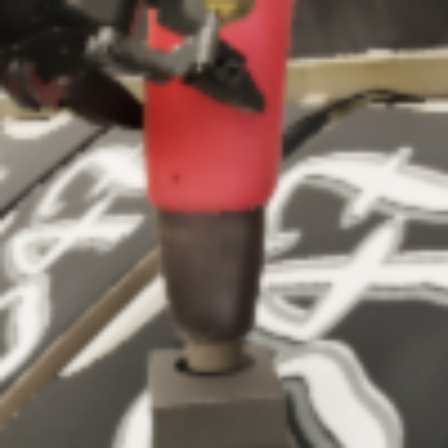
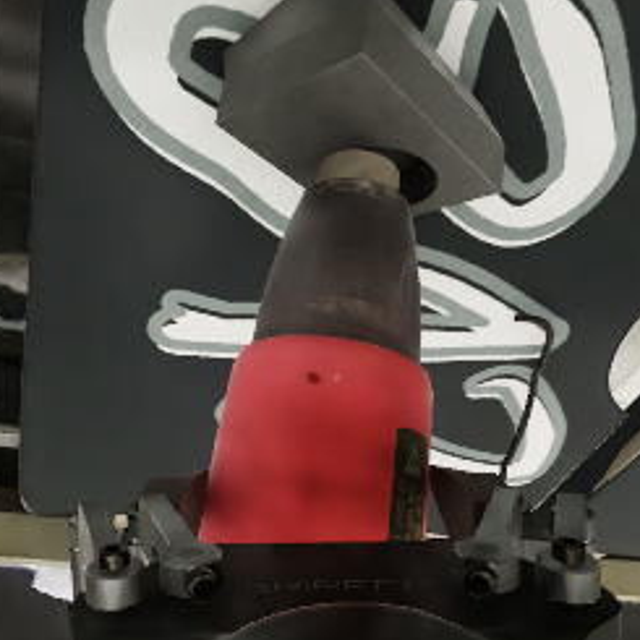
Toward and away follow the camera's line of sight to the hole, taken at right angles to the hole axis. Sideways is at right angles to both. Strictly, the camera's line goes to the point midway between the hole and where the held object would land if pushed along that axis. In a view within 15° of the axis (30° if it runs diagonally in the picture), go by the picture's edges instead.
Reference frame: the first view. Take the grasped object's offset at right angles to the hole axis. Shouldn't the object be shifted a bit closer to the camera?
No
